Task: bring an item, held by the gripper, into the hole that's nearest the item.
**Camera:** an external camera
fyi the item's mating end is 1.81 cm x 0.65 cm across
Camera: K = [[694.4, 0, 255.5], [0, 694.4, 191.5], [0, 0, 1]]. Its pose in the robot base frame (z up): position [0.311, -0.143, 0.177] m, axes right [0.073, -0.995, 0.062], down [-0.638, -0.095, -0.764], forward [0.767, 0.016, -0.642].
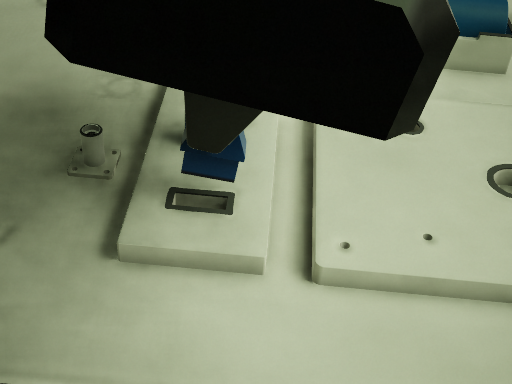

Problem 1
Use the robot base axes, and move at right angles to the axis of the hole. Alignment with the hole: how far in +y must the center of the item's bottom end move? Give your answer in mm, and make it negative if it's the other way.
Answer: 3
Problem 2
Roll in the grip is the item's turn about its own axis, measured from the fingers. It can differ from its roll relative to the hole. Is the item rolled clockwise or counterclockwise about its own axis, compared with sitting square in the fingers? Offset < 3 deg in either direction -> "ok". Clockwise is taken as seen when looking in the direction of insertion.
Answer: ok
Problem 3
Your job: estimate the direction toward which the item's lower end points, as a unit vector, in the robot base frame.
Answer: [-0.02, 0.14, -0.99]
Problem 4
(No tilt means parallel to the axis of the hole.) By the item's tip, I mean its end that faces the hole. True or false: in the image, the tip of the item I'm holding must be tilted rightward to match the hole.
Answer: True
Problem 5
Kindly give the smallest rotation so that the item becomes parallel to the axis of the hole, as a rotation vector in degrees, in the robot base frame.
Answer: [-8, -1, 0]
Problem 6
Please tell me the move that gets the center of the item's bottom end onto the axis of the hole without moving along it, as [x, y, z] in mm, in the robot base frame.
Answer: [1.7, 2.9, 0.0]
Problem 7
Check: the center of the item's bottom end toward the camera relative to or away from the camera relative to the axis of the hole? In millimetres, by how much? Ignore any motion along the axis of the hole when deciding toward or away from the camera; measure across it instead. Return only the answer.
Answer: Toward, 2 mm
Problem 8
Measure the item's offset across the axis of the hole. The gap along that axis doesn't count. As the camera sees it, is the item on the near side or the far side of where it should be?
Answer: the near side
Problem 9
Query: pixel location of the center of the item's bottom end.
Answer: (208, 172)
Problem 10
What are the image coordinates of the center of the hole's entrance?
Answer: (200, 200)
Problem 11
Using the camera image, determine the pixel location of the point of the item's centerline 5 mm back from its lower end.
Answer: (210, 160)
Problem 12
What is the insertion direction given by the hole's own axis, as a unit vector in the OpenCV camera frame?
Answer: [-0.06, 0.76, 0.64]
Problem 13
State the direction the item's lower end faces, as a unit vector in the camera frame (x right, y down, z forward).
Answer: [-0.20, 0.75, 0.63]
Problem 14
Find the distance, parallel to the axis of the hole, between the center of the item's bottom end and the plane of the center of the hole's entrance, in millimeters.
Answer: 15 mm
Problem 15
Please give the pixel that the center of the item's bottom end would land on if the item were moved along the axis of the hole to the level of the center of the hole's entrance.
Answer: (207, 204)
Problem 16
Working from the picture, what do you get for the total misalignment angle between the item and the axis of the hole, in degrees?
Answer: 7.9 deg
